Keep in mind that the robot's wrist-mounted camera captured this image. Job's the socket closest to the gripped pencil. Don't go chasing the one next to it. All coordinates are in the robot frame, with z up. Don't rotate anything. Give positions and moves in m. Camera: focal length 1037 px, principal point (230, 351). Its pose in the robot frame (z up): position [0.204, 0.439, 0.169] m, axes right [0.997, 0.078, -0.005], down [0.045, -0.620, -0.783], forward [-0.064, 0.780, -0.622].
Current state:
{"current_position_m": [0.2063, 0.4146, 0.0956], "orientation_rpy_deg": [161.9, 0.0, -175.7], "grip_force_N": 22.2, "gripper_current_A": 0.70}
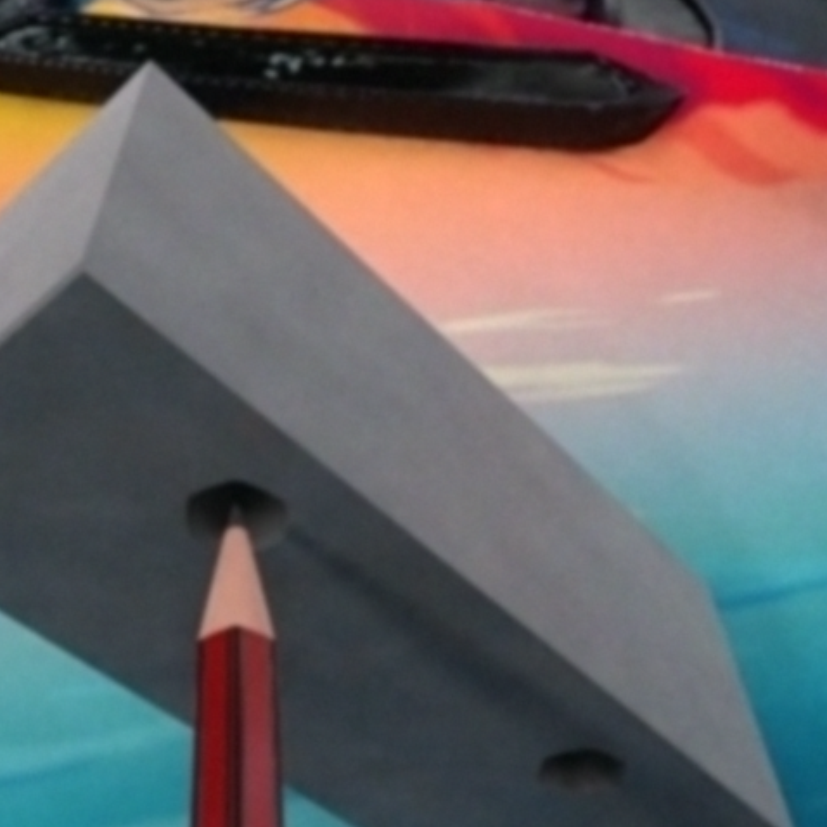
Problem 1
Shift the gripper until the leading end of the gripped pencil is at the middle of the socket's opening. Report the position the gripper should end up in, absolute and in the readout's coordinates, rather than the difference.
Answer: [0.2062, 0.4167, 0.0915]

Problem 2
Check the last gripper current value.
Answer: 0.70 A
